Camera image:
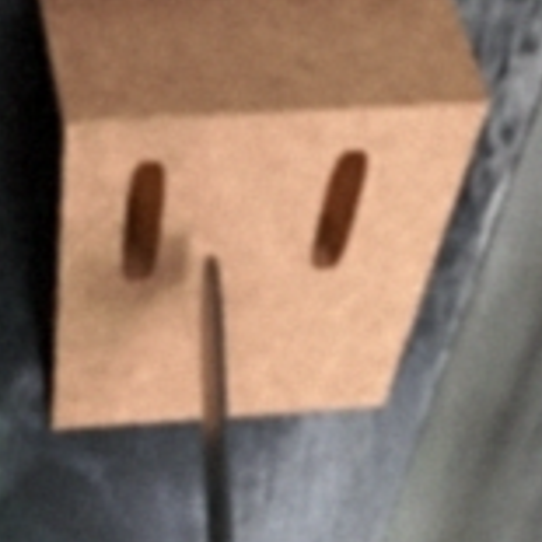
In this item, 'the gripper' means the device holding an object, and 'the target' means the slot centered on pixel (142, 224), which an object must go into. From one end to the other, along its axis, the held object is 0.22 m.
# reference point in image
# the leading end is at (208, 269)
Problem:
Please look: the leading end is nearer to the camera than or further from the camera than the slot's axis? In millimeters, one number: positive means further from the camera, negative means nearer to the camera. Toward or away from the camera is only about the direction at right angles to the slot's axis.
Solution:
8.6
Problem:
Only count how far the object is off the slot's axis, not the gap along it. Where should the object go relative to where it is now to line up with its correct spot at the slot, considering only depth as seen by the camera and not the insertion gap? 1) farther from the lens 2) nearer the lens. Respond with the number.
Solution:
2
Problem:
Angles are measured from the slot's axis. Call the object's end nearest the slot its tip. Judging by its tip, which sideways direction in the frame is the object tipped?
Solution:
Right
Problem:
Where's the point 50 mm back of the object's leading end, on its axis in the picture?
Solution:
(218, 480)
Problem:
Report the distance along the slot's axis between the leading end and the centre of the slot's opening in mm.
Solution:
6.1 mm
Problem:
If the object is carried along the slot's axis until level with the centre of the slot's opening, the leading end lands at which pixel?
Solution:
(202, 246)
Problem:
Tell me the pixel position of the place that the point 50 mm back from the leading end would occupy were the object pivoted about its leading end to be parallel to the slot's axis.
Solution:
(258, 477)
